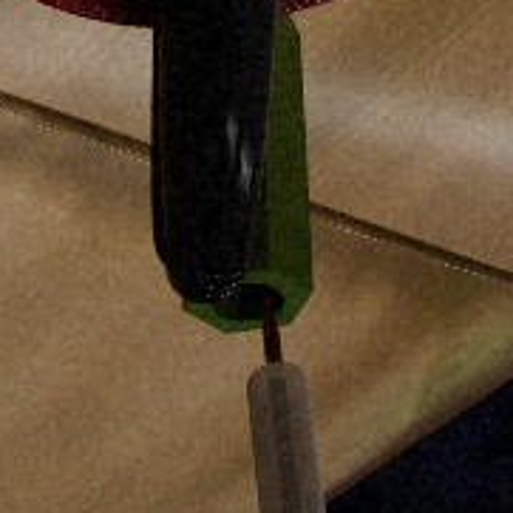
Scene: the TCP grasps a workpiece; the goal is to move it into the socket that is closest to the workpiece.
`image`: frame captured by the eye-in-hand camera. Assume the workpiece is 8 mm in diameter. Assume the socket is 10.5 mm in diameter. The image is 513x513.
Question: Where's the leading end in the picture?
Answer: [266, 299]
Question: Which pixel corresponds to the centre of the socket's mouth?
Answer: [247, 302]
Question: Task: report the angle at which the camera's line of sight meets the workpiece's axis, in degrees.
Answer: 44°
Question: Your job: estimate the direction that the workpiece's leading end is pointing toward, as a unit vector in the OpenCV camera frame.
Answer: [0.00, -0.78, 0.63]
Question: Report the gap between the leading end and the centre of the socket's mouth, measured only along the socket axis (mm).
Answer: 3.0 mm
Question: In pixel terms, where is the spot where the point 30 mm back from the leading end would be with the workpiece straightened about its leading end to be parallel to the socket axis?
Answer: [274, 499]
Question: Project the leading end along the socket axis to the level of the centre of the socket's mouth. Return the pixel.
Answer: [266, 280]
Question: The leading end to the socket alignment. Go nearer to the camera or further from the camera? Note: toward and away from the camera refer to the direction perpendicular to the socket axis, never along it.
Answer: Further
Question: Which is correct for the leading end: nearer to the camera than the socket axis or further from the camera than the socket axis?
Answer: Nearer
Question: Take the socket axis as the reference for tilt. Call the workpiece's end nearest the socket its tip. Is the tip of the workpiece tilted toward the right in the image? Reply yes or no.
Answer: no
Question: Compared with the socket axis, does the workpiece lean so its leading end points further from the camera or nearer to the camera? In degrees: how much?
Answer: Further, 16°
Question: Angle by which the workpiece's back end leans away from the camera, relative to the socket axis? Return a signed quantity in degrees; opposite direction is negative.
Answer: -16
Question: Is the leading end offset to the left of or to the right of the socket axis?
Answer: Right
